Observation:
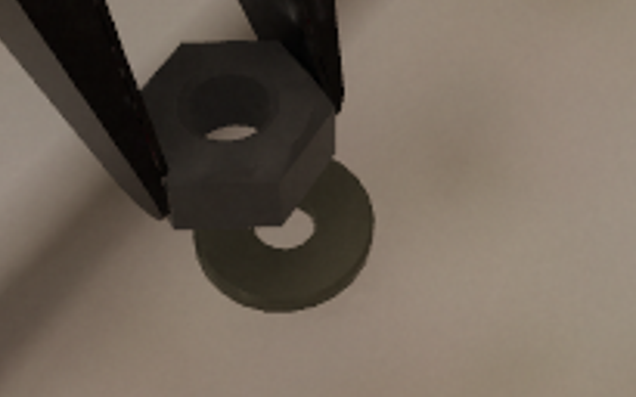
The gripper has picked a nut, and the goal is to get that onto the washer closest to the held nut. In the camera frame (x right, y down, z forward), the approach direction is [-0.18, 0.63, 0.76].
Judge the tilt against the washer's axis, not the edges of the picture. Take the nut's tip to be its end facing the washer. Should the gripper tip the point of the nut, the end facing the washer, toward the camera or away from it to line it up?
Away from it
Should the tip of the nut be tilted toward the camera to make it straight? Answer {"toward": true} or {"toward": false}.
{"toward": false}
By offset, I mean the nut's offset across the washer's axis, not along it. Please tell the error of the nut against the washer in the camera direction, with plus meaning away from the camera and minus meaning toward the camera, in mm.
+1.6 mm
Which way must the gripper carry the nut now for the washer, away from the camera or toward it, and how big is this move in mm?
Toward the camera, 1.6 mm.
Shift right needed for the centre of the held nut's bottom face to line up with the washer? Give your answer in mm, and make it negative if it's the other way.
4.4
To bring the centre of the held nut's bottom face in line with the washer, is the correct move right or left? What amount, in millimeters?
4.4 mm right
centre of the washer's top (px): x=285, y=221
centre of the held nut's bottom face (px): x=233, y=161
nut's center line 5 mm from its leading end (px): x=230, y=125
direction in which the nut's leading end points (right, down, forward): [-0.12, 0.70, 0.70]
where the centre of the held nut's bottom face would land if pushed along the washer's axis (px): x=235, y=207
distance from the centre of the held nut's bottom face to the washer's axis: 4.7 mm
